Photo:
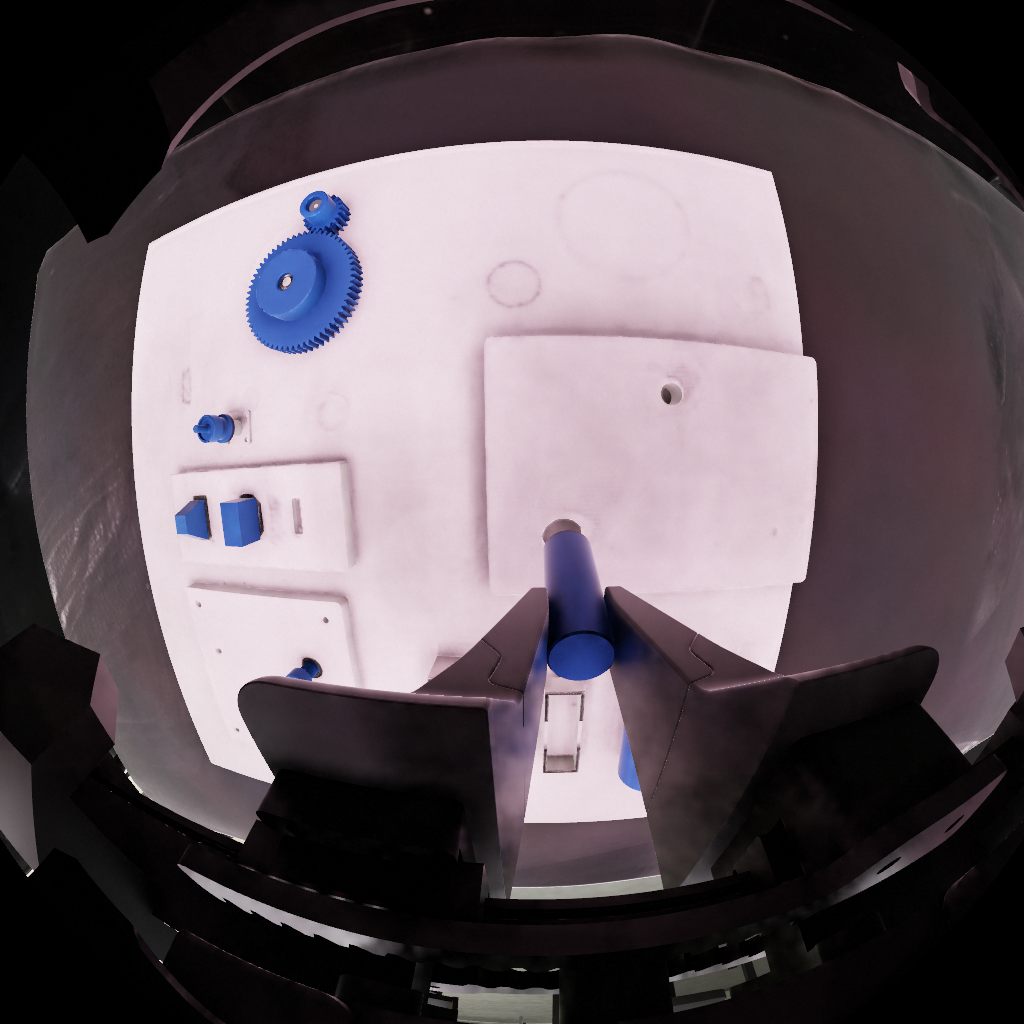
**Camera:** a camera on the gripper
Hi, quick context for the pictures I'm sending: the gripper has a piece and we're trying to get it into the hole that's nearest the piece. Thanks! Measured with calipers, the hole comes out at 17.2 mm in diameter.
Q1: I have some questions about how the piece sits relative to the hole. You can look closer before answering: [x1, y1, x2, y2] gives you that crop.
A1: [430, 440, 660, 670]
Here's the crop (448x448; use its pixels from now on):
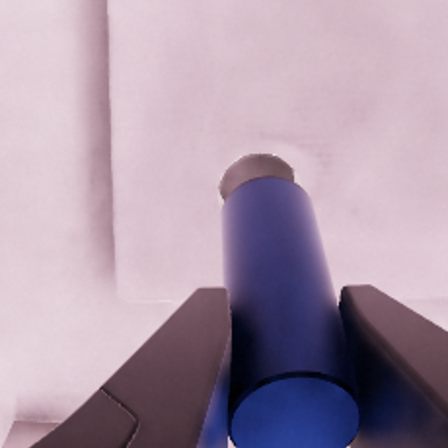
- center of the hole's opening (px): (259, 194)
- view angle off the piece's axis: 29°
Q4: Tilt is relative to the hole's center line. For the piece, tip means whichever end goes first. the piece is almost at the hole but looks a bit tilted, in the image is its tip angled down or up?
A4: its tip is angled up.
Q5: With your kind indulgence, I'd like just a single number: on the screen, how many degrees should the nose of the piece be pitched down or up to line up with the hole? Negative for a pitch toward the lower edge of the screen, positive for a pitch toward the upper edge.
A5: -14°
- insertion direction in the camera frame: [0.05, -0.17, 0.98]
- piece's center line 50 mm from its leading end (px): (295, 424)
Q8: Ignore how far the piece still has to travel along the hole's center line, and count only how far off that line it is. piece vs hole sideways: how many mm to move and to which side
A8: 0.9 mm, right
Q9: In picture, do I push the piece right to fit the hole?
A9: Yes
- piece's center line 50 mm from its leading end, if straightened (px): (300, 336)
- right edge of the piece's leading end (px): (314, 217)
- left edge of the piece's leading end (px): (220, 216)
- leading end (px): (267, 217)
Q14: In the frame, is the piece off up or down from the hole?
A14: up
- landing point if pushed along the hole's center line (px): (256, 176)
